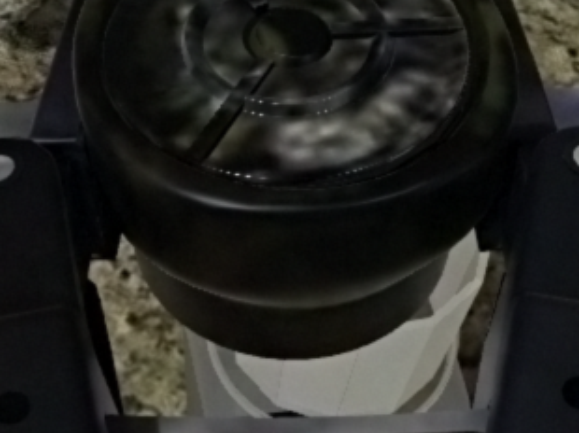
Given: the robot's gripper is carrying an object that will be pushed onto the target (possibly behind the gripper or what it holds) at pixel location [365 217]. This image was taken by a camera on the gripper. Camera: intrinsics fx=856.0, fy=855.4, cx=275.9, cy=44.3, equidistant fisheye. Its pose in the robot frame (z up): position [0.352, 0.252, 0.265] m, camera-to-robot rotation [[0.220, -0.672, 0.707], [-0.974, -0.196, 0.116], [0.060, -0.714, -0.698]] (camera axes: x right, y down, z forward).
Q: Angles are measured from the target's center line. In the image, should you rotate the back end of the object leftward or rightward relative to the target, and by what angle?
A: Rightward, 4°

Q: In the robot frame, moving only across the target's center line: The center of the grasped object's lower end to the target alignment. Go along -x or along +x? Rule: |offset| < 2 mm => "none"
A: +x

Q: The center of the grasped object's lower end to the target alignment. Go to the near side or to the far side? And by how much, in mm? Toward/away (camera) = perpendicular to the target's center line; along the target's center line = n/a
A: 6 mm to the far side

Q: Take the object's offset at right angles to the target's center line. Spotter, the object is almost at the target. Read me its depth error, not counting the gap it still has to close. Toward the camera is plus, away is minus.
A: +6 mm

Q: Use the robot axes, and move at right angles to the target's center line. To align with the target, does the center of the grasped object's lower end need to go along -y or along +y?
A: -y

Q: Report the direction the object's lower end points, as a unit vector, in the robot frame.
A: [0.02, -0.08, -1.00]

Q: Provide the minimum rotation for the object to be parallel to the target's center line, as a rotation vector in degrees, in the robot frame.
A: [4, 1, 0]

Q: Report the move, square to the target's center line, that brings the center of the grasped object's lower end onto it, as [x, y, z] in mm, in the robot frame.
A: [6.5, -10.8, 0.0]

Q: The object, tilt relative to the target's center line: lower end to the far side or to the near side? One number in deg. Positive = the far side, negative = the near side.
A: 1
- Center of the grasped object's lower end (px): (290, 221)
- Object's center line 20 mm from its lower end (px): (289, 135)
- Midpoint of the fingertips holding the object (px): (291, 11)
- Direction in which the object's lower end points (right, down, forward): [0.02, 0.71, 0.70]
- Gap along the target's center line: 4 mm
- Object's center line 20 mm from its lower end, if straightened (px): (302, 134)
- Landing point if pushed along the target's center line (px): (288, 237)
